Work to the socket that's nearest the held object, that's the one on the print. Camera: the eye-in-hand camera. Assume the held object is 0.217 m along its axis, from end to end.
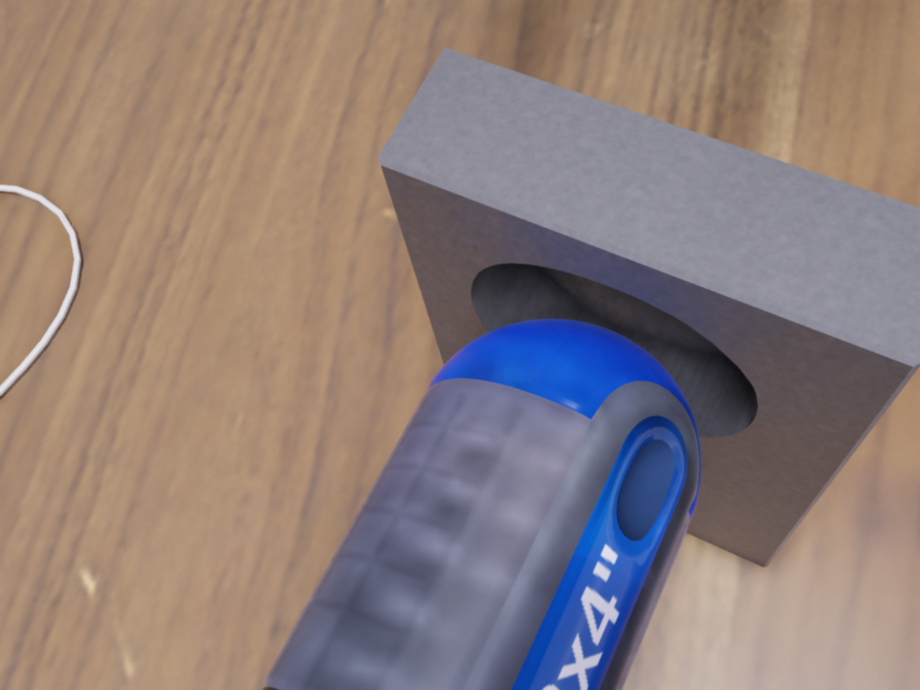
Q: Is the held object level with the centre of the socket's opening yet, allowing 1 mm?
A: yes
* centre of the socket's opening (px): (607, 356)
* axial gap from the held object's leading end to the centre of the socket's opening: 0.5 mm
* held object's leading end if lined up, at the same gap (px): (606, 359)
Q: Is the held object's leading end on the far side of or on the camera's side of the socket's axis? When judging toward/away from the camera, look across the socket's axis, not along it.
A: camera's side
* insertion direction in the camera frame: [0.45, -0.84, 0.32]
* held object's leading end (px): (606, 353)
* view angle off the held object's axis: 62°
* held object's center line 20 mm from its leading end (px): (538, 493)
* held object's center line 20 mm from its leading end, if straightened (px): (536, 499)
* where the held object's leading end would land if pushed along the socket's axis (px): (608, 350)
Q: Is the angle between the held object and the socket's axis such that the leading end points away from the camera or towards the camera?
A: away
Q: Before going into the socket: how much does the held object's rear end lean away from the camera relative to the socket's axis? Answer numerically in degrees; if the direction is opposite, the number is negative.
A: -7
